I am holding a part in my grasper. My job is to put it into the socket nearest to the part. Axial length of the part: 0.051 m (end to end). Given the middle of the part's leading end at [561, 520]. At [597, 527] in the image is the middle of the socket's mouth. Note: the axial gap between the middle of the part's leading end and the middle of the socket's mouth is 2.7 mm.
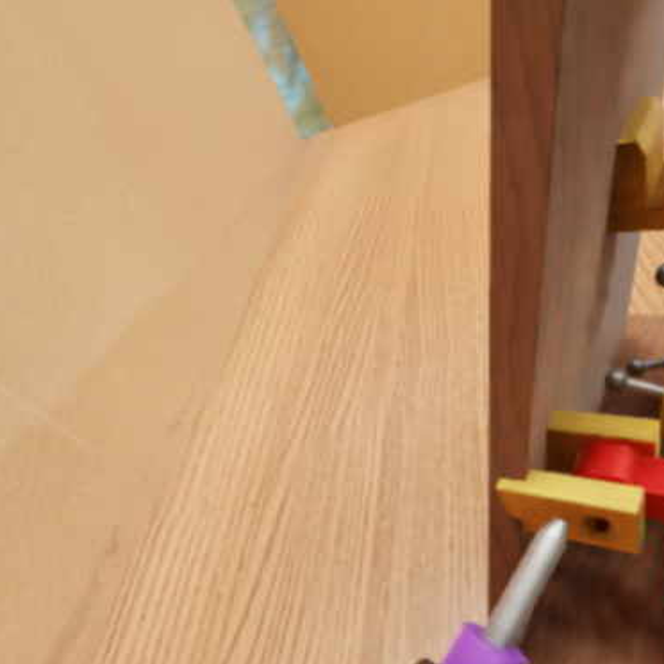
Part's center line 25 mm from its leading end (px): [495, 641]
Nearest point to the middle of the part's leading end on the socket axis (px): [593, 540]
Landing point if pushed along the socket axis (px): [565, 508]
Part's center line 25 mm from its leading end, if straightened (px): [519, 652]

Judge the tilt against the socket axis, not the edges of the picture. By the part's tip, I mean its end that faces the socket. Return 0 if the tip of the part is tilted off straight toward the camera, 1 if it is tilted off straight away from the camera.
0

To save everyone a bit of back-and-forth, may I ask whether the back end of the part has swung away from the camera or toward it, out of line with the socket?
Away

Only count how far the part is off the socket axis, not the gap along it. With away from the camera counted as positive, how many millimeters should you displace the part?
3.9 mm

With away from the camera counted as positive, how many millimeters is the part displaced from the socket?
-3.9 mm

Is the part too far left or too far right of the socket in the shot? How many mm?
Left, 6.8 mm

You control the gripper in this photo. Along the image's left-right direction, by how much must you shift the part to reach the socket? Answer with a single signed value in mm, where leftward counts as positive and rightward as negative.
-6.8 mm

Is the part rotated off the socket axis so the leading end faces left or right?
Right
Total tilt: 24 degrees
